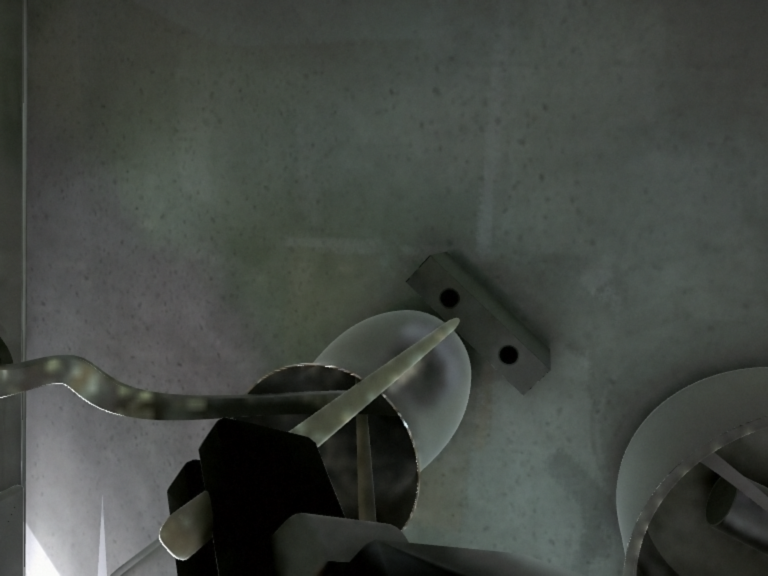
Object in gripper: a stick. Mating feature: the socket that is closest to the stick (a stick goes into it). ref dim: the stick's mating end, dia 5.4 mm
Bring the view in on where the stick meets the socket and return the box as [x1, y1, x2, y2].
[430, 260, 530, 360]
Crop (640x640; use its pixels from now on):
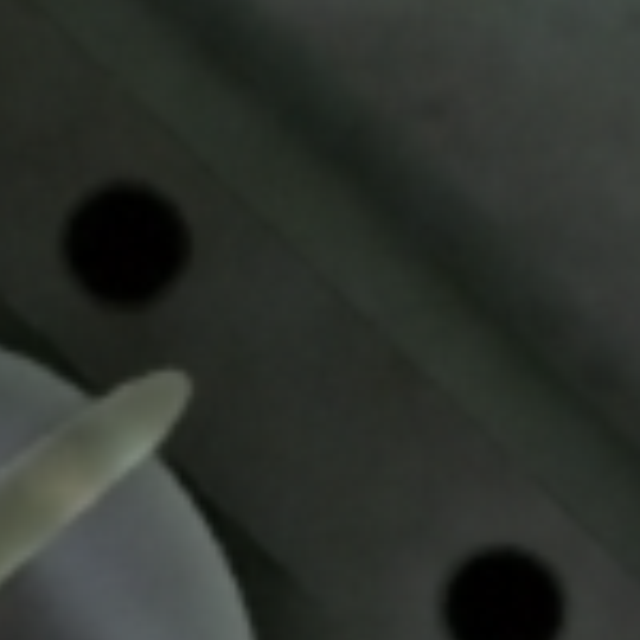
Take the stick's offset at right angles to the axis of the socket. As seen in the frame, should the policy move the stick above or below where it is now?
Above
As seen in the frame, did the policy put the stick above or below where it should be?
Below
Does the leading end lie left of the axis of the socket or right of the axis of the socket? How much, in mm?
Right, 6.1 mm
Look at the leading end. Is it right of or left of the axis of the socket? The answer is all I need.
Right
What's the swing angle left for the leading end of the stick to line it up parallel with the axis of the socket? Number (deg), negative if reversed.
2
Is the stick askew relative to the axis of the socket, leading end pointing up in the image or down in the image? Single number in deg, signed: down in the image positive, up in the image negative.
1
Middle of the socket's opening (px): [123, 246]
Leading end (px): [177, 385]
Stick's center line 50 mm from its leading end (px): [47, 486]
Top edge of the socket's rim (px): [124, 188]
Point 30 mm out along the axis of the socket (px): [59, 291]
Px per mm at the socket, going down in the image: 11.7
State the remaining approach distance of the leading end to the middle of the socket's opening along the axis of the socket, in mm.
Can't tell exactly when looking along the axis: about 5 to 37 mm. A look from the side would settle it.
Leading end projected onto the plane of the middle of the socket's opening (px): [193, 367]
